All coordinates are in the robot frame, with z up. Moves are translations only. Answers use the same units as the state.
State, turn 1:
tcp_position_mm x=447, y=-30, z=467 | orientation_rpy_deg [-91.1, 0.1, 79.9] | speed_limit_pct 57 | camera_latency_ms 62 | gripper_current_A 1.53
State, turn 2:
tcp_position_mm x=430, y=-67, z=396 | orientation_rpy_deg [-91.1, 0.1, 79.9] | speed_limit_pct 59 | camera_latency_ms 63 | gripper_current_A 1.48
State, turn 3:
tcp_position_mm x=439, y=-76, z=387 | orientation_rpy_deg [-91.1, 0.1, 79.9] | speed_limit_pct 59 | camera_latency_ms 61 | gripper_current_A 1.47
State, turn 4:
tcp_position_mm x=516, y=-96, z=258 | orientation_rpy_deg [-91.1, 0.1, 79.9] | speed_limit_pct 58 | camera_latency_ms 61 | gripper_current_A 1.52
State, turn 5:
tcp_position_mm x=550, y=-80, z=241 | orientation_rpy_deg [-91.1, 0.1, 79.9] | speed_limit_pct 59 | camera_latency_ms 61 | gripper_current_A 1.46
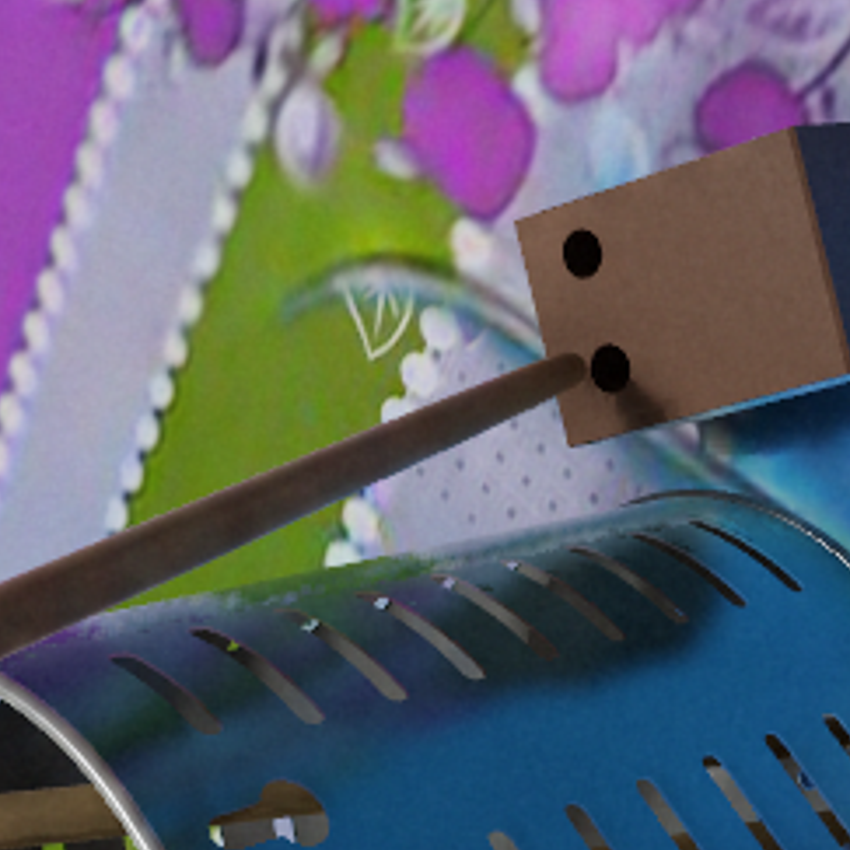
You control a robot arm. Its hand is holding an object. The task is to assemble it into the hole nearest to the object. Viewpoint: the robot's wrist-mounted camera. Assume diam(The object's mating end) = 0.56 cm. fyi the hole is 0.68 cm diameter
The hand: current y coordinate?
-80
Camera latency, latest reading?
61 ms
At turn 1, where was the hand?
x=447, y=-30, z=467
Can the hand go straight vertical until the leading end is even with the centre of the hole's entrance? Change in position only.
x=0, y=0, z=-4
